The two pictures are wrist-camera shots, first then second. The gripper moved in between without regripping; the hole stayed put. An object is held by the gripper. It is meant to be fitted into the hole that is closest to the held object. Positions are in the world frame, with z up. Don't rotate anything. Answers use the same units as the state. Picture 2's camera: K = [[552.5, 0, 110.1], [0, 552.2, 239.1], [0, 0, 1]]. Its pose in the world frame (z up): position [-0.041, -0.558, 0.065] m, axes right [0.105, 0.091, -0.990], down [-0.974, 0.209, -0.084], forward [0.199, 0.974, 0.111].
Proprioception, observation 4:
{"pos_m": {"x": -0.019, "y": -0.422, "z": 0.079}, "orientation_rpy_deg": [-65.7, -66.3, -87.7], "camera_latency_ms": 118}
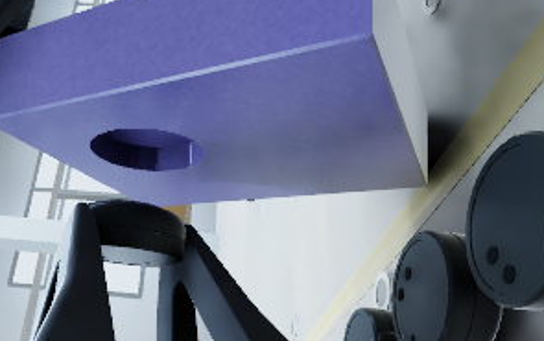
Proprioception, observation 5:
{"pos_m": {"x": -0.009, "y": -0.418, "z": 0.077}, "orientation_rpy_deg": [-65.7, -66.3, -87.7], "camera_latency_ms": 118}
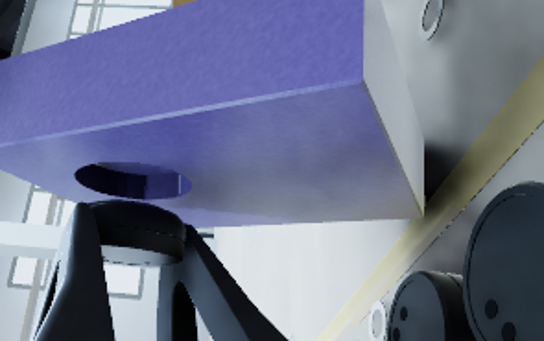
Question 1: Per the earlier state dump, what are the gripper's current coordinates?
{"x": -0.009, "y": -0.418, "z": 0.077}
